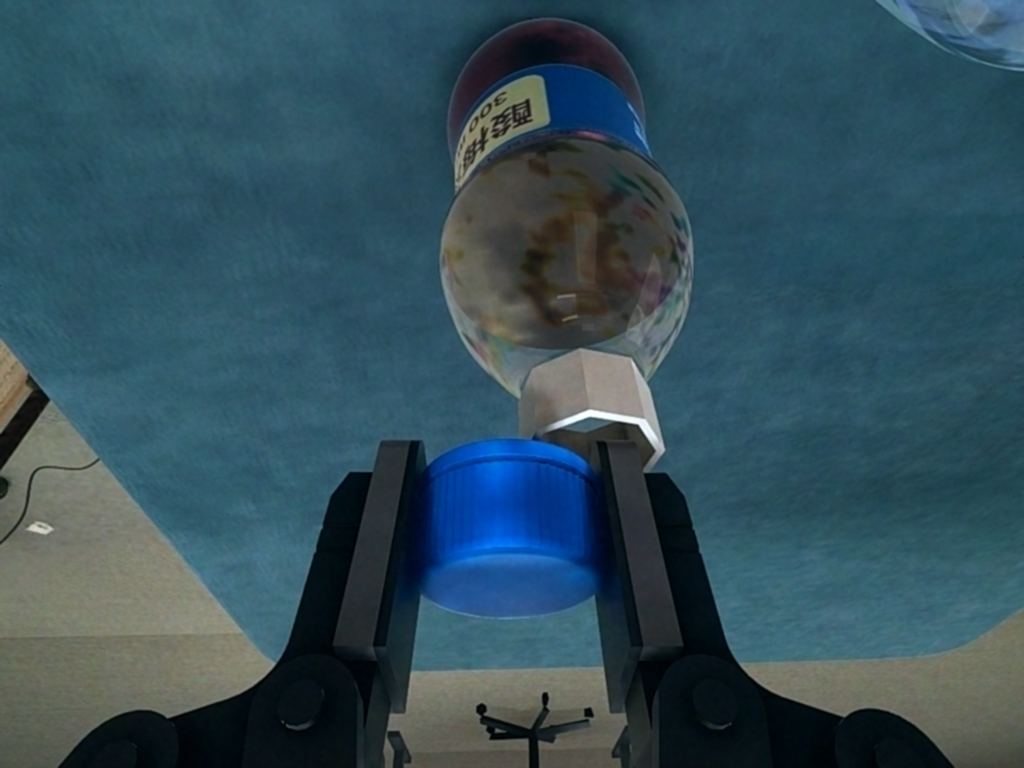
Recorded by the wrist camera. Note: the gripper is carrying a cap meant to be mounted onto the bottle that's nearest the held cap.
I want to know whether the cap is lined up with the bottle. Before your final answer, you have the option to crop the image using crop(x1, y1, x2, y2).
crop(280, 258, 790, 768)
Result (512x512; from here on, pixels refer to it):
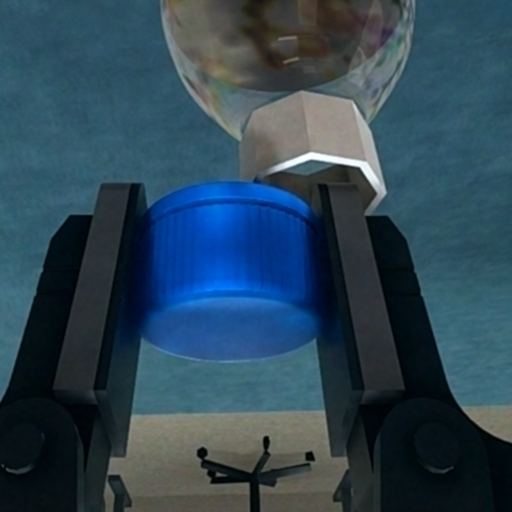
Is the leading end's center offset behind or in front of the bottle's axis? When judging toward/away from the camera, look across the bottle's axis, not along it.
Behind
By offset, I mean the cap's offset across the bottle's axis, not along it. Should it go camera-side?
Yes.
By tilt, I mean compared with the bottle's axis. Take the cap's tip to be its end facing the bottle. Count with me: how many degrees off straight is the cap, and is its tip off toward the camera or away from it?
4.2 degrees, toward the camera.
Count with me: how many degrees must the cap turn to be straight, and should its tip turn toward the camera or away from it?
4.2 degrees, away from the camera.
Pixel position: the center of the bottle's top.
(312, 200)
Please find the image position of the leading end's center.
(229, 230)
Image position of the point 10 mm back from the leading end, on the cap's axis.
(229, 284)
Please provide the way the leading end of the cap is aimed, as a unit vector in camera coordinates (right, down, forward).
[-0.01, -0.77, 0.64]
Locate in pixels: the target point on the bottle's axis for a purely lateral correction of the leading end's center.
(315, 219)
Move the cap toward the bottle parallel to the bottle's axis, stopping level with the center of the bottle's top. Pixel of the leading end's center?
(228, 210)
